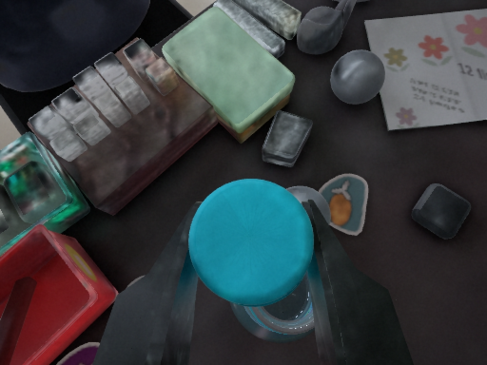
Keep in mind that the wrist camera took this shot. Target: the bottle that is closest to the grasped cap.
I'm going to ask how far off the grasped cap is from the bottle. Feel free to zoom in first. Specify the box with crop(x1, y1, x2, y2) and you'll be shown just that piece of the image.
crop(120, 115, 370, 365)
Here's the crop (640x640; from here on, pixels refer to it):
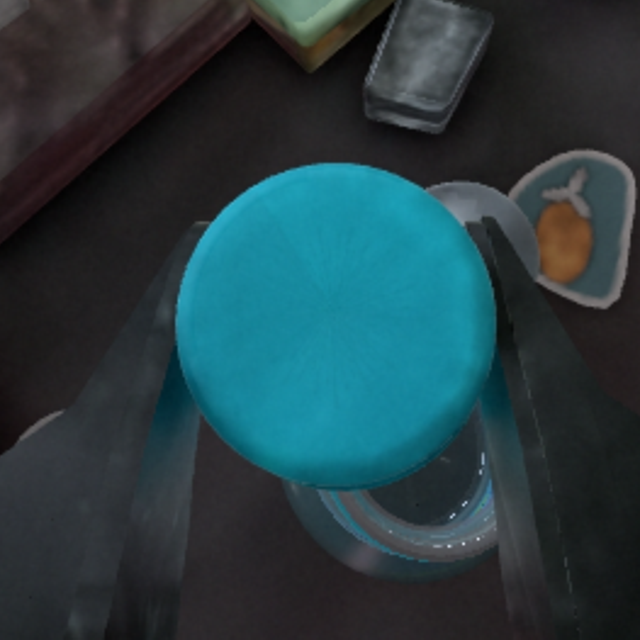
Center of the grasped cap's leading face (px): (340, 335)
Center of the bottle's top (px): (436, 442)
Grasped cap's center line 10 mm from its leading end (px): (336, 322)
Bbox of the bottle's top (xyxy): [333, 337, 541, 556]
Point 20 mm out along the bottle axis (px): (450, 445)
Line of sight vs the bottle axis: 4°
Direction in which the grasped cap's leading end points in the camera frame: [0.07, 0.31, 0.95]
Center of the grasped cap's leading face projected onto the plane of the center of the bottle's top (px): (344, 343)
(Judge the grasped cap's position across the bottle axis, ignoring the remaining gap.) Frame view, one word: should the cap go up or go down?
down
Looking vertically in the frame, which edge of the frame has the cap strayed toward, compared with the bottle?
The top edge
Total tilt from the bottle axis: 0°
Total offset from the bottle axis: 16 mm
